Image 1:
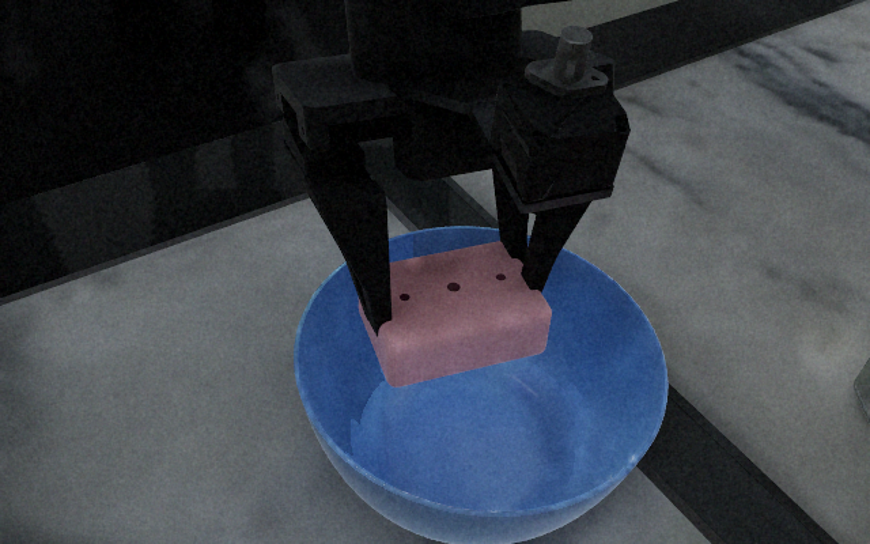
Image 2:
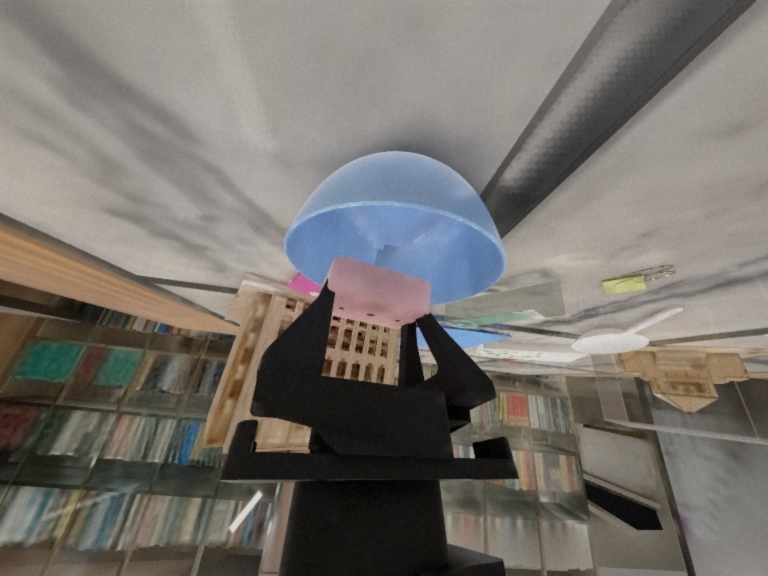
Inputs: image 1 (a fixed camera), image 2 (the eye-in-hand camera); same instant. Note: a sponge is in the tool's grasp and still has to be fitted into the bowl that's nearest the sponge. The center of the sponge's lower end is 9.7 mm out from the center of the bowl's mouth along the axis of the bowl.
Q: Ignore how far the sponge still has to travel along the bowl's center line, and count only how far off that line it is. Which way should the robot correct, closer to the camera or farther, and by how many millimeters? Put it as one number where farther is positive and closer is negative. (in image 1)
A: +2.9 mm

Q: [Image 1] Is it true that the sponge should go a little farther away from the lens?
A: Yes

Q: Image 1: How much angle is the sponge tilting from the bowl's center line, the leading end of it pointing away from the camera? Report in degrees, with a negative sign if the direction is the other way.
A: -2.6

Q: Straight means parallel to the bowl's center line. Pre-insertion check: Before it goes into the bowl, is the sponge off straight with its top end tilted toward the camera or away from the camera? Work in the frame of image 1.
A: Its top end is tilted 2.6° away from the camera.

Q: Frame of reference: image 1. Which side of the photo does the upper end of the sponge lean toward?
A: The left.

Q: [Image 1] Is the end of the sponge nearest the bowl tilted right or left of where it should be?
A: right
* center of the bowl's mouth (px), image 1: (481, 349)
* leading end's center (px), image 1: (450, 333)
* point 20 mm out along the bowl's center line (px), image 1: (487, 315)
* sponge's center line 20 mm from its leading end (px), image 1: (453, 295)
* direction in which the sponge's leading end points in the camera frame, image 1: [-0.04, 0.75, 0.66]
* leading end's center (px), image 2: (374, 280)
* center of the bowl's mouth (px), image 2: (391, 274)
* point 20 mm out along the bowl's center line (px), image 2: (388, 300)
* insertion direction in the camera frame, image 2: [0.10, -0.93, 0.36]
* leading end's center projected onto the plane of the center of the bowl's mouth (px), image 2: (376, 267)
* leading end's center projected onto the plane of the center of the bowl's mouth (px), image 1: (448, 349)

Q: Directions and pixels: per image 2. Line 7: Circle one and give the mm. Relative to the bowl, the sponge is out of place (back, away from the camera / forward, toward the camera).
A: Forward, toward the camera, 7.5 mm
